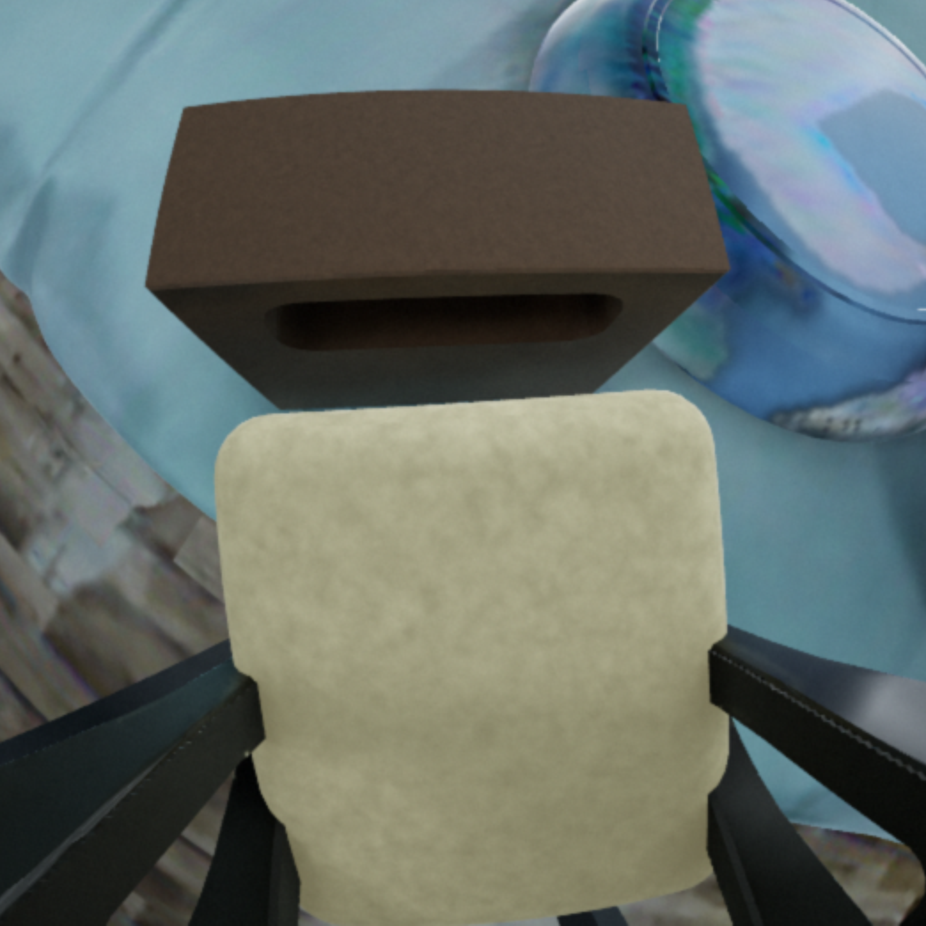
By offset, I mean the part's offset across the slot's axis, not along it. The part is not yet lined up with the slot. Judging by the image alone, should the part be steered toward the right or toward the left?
Toward the left
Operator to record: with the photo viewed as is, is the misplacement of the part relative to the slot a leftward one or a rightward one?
Rightward
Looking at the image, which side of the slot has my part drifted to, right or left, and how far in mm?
Right, 1.7 mm
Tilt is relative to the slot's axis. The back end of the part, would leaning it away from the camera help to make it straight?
No
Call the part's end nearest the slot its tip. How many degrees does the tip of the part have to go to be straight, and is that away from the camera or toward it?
6°, away from the camera
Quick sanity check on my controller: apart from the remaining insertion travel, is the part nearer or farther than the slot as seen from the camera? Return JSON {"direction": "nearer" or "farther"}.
{"direction": "nearer"}
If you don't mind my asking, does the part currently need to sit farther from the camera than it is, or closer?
farther
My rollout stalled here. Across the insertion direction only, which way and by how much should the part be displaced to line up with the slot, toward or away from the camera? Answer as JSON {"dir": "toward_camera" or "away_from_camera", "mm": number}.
{"dir": "away_from_camera", "mm": 27.1}
